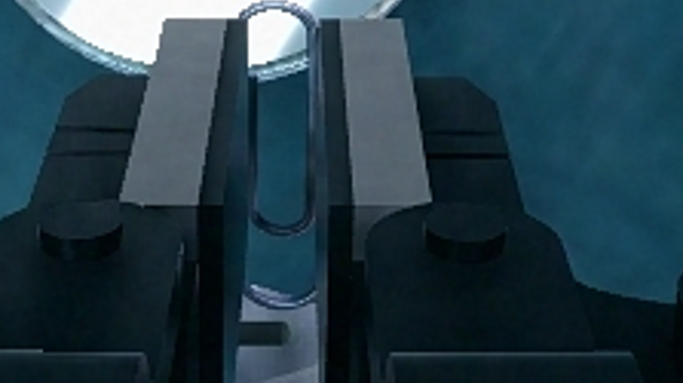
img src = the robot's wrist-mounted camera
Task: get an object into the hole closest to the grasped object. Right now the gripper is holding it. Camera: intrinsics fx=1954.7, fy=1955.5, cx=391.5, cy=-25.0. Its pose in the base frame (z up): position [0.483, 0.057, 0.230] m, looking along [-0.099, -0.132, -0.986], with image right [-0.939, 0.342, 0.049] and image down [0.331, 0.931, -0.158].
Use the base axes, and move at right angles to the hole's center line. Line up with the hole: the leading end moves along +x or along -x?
+x

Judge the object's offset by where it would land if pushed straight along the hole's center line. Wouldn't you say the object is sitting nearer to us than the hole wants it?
No

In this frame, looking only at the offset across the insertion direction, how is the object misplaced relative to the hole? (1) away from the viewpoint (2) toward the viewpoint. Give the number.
1

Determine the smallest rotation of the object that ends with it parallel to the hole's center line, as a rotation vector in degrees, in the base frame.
[0, 0, 0]

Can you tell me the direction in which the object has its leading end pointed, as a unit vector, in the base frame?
[0.30, 0.82, -0.48]

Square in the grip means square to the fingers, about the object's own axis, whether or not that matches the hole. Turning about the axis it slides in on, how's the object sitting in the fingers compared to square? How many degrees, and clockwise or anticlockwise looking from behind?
6 degrees clockwise

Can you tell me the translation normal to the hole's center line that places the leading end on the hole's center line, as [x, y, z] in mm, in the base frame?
[4.9, -0.9, 1.5]

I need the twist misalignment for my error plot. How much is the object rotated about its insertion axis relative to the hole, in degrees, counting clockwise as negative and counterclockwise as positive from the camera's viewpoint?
-7°

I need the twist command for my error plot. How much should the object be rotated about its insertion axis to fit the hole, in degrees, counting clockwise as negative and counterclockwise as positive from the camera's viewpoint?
7°

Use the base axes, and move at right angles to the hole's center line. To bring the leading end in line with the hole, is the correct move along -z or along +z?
+z
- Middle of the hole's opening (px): (222,333)
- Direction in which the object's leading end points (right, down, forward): [-0.02, 0.94, 0.34]
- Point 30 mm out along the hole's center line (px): (222,4)
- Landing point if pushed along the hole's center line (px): (280,322)
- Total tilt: 0 degrees
